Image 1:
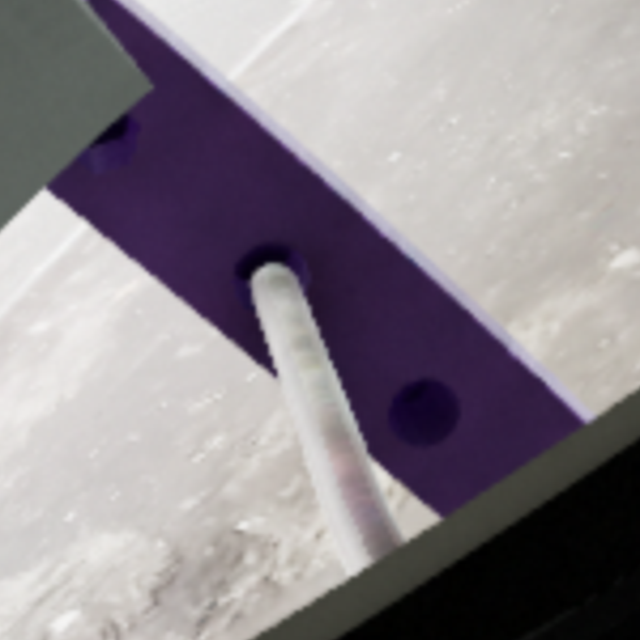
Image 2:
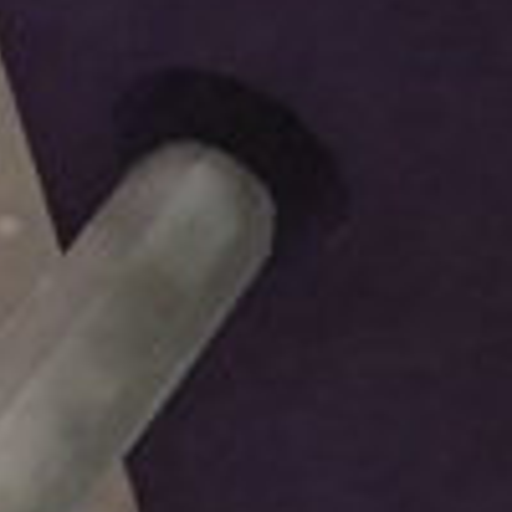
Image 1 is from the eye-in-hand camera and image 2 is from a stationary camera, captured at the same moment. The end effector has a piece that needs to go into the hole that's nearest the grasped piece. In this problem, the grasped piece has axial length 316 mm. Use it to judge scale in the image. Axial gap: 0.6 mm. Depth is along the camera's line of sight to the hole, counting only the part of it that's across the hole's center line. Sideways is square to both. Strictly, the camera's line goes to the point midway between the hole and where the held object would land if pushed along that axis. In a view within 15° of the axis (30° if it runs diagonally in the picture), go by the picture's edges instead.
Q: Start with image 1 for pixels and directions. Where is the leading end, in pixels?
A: (271, 280)

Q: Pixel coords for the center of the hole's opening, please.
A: (271, 280)

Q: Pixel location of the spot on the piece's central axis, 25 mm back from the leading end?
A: (296, 341)

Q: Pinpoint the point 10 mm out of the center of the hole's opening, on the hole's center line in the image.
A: (280, 299)

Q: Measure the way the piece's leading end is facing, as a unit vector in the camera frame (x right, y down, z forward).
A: [-0.09, -0.49, 0.86]

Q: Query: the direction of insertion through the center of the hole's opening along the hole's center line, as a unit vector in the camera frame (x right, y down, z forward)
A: [-0.08, -0.44, 0.90]

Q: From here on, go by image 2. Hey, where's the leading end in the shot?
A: (223, 178)

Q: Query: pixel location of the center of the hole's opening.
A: (227, 171)

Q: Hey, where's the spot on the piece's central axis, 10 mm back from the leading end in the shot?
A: (110, 335)

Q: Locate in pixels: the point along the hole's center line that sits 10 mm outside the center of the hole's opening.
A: (120, 322)

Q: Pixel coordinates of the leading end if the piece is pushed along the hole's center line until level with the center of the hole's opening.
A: (229, 169)

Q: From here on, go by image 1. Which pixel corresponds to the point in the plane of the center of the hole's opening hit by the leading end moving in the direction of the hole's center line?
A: (271, 279)

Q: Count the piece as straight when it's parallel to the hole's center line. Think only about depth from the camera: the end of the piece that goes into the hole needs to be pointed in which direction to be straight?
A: Away from the camera

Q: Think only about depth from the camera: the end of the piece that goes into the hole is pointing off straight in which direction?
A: Toward the camera

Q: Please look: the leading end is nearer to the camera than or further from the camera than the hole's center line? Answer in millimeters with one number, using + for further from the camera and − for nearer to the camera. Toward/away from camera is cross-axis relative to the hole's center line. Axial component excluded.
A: -0.2

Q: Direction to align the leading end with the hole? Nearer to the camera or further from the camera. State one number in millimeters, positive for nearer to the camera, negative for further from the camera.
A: -0.2

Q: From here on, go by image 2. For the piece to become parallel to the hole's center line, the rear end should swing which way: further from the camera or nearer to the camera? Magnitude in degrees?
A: 3.7° nearer
